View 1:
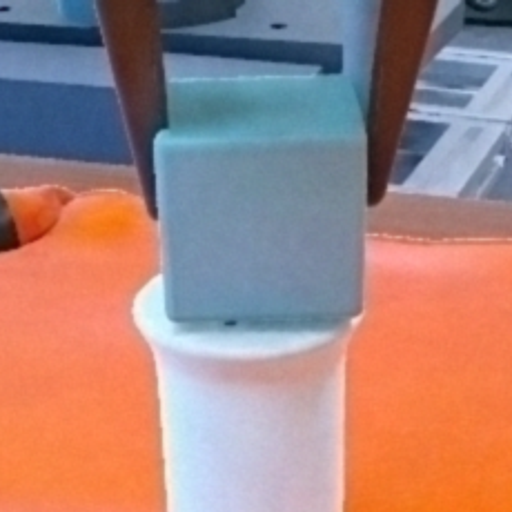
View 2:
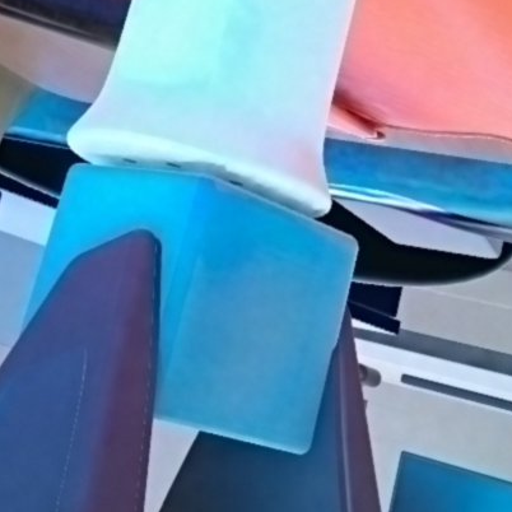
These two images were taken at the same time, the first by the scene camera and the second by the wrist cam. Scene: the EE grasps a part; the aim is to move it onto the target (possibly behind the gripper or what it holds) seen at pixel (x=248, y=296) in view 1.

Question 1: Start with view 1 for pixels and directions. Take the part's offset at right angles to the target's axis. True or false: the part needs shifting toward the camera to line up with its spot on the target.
True
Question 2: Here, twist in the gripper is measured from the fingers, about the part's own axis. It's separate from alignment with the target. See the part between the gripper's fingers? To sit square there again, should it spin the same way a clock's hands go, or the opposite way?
It should spin the opposite way to a clock's hands, by 5°.
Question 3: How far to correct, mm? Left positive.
2 mm
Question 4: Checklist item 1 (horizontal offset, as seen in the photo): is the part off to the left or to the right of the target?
Right
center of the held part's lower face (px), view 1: (264, 283)
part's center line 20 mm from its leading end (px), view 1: (260, 128)
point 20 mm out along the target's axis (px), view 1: (242, 141)
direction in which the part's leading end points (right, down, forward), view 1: [0.03, 0.82, 0.56]
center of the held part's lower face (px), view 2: (214, 198)
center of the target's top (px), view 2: (195, 182)
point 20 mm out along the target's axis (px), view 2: (144, 368)
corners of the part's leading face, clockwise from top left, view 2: (66, 159), (208, 171), (366, 239), (218, 220)
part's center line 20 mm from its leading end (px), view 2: (164, 385)
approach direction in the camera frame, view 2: [0.26, -0.93, 0.26]
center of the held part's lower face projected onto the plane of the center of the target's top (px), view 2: (216, 189)
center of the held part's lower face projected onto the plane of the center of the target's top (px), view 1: (264, 291)
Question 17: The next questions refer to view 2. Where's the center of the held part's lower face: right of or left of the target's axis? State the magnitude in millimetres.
right, 2 mm
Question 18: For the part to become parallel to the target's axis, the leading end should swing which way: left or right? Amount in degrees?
0°
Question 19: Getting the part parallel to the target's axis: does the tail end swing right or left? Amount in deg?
0°
